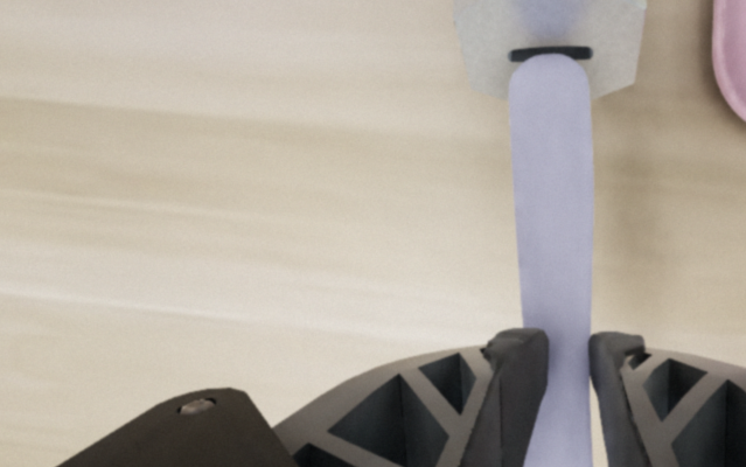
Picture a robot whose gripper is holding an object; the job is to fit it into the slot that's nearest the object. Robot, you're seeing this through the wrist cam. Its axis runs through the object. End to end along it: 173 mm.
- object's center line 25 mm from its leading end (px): (549, 139)
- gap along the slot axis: 2.9 mm

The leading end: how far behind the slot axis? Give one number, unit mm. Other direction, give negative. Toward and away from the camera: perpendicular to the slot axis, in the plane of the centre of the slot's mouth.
-2.5

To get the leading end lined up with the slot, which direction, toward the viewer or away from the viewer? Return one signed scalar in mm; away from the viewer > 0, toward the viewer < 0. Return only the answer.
2.5
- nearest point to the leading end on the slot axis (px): (550, 62)

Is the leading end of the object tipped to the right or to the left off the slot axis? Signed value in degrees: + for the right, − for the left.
0
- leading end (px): (549, 55)
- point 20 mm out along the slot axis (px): (550, 117)
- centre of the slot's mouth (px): (550, 53)
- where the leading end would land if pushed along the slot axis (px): (549, 46)

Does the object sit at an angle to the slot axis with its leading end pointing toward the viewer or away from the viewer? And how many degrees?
0°
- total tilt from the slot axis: 0°
